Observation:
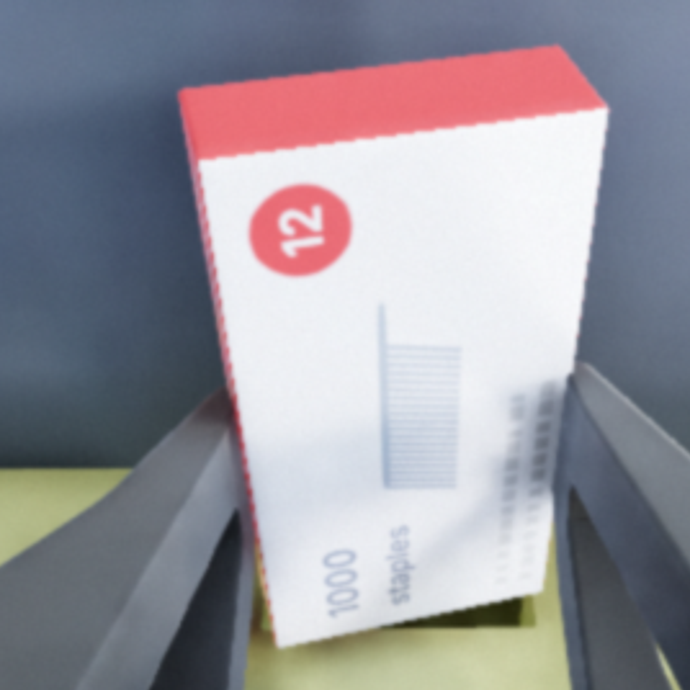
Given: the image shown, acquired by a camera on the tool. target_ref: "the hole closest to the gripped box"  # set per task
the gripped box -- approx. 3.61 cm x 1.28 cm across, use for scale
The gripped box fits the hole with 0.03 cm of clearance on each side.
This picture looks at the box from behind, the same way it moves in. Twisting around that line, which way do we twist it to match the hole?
Clockwise.
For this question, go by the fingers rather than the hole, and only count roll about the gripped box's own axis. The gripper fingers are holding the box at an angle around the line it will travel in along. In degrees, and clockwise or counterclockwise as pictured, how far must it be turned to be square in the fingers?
14 degrees, clockwise
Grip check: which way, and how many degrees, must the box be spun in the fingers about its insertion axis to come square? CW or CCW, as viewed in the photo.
CW 14°
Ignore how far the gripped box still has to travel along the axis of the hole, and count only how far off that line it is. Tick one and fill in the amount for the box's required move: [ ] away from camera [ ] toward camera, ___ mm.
Away from camera, 2 mm
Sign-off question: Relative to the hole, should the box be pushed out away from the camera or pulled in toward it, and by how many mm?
Out away from the camera, 2 mm
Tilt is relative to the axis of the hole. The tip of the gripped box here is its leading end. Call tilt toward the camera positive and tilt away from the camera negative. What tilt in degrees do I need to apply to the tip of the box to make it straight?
+8°
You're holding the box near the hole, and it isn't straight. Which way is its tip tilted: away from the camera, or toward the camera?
away
